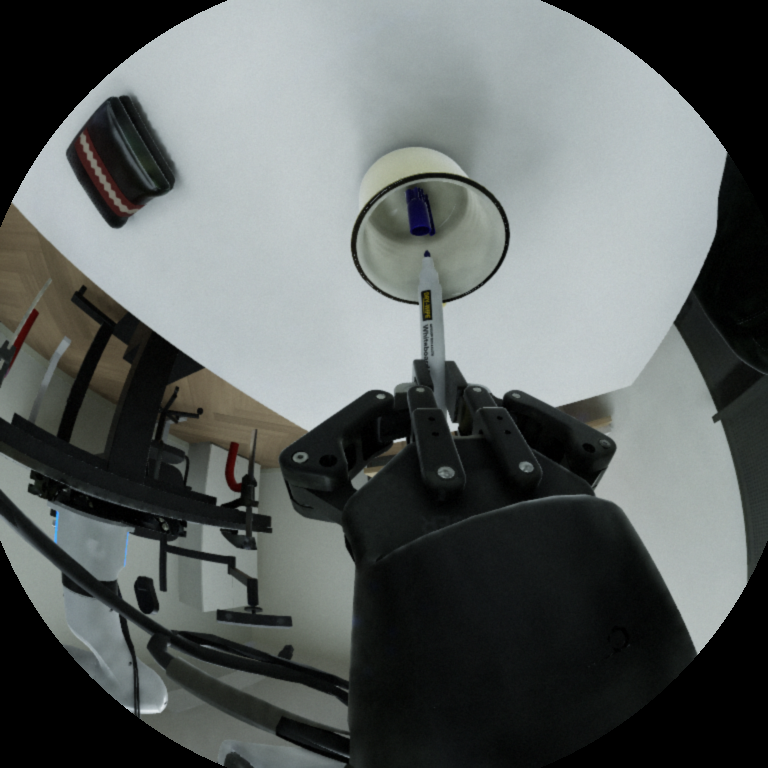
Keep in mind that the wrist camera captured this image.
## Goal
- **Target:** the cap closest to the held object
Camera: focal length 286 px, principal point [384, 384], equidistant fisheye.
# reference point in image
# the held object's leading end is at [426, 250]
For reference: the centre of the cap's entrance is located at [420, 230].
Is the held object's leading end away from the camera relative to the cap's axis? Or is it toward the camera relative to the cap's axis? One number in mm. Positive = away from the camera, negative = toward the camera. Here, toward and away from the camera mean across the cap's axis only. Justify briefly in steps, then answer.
Leading end at [426, 250], cap at [420, 230]
Gap along the axis ≈ 19.4 mm
Pushed straight in, it lands at [423, 227]
Its miss has a component of 3.3 px toward the camera
Scale that way ≈ 0.69 px/mm
Offset = 3.3 / 0.69 = 4.8 mm
Final answer: -4.8
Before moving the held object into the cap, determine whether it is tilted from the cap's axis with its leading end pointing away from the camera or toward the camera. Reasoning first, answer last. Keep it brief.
If it were straight, the held object would be seen about 63° from end-on
It's seen about 57° from end-on
Its back end leans 63 - 57 = 6° toward the camera, so its leading end points away from the camera
Final answer: away
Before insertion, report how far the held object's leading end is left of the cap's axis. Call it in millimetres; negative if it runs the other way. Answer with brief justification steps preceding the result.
Leading end at [426, 250], cap at [420, 230]
Gap along the axis ≈ 19.4 mm
Pushed straight in, it lands at [423, 227]
Its miss has a component of 3.0 px right
Scale that way ≈ 1.39 px/mm
Offset = 3.0 / 1.39 = 2.2 mm
Final answer: -2.2
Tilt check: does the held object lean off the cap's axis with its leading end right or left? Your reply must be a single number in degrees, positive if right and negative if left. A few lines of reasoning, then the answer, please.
Leading end at [426, 250]
50 mm back along its center line: [431, 317]
If it were straight, that would be at [436, 319]
The difference has a component of 4.2 px left
At about 1.56 px/mm, that's 4.2 / 1.56 = 2.7 mm
Its back end leans asin(2.7 / 50) = 3° that way, so its leading end points right
Final answer: 3
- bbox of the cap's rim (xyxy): [411, 226, 429, 235]
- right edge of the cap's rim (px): [429, 229]
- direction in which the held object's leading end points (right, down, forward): [-0.01, -0.99, 0.10]
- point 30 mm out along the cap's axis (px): [426, 267]
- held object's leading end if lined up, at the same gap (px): [424, 253]
